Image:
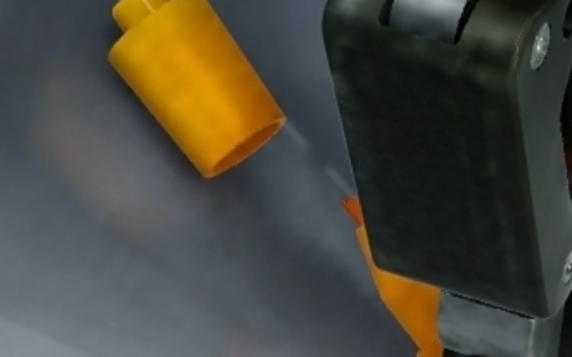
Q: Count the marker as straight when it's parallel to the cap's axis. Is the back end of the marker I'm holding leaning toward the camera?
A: No.

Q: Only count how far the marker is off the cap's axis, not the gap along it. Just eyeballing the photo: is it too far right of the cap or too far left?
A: It's too far right.

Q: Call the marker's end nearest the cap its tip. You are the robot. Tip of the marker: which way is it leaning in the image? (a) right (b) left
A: b

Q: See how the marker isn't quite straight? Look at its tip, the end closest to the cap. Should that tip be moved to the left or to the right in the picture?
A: Right

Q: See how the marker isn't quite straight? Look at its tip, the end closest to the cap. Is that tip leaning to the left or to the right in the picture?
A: Left
